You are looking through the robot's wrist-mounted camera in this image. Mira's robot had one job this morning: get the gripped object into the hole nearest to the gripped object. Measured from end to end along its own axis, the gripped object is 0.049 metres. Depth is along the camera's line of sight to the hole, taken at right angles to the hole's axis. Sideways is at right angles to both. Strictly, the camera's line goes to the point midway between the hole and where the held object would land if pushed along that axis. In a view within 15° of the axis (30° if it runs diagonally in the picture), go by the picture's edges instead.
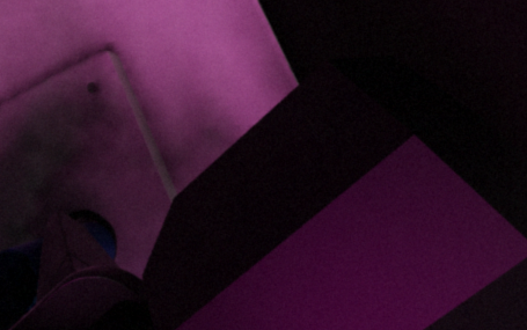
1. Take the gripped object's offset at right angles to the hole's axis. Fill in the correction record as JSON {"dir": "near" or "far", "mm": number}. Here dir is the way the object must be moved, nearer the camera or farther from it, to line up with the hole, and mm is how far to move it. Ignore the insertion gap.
{"dir": "far", "mm": 3.0}

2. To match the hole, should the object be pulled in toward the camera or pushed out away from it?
Pushed out

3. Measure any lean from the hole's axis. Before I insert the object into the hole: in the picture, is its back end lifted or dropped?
Lifted
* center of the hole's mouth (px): (86, 244)
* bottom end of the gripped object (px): (93, 246)
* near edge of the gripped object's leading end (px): (113, 236)
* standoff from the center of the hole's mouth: 0.0019 m
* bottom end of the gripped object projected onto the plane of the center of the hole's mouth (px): (96, 245)
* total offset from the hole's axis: 0.0035 m
